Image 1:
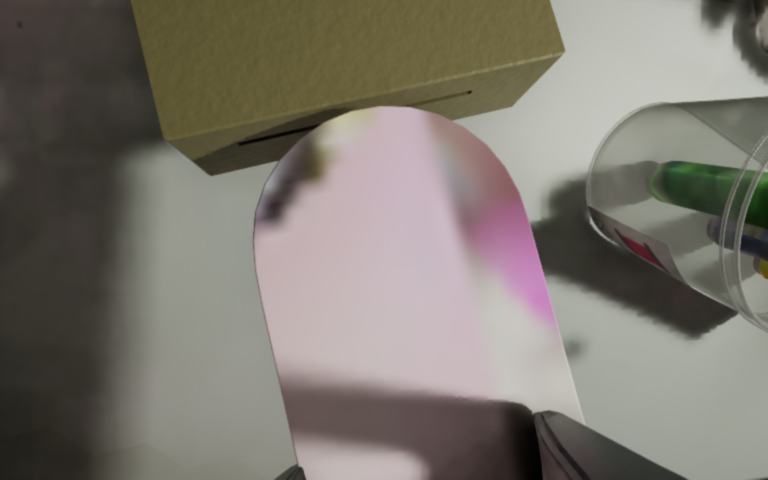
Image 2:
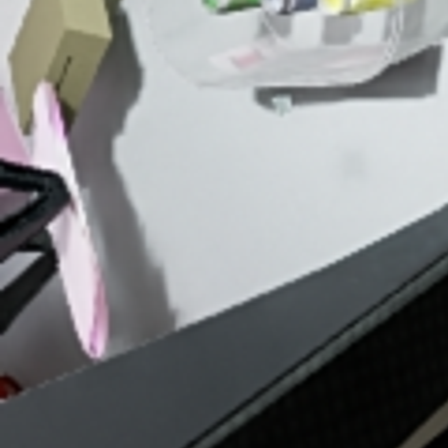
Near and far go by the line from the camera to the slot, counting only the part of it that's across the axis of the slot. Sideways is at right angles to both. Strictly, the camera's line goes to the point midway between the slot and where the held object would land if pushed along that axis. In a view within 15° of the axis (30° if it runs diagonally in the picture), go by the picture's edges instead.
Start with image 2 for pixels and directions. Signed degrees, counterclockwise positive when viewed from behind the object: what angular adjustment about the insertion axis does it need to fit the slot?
-4.8
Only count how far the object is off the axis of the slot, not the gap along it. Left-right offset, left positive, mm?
10.5 mm
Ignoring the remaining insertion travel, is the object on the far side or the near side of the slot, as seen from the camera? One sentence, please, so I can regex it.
It is on the near side.
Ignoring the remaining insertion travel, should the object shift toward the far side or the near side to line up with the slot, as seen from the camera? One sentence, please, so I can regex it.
It should shift toward the far side.
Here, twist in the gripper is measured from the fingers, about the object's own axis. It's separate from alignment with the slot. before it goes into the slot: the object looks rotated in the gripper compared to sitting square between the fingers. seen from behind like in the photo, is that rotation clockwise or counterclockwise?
clockwise
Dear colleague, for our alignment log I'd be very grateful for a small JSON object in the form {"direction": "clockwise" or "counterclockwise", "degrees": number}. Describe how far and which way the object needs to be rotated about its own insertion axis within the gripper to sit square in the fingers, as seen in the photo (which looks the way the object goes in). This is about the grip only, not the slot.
{"direction": "counterclockwise", "degrees": 8.7}
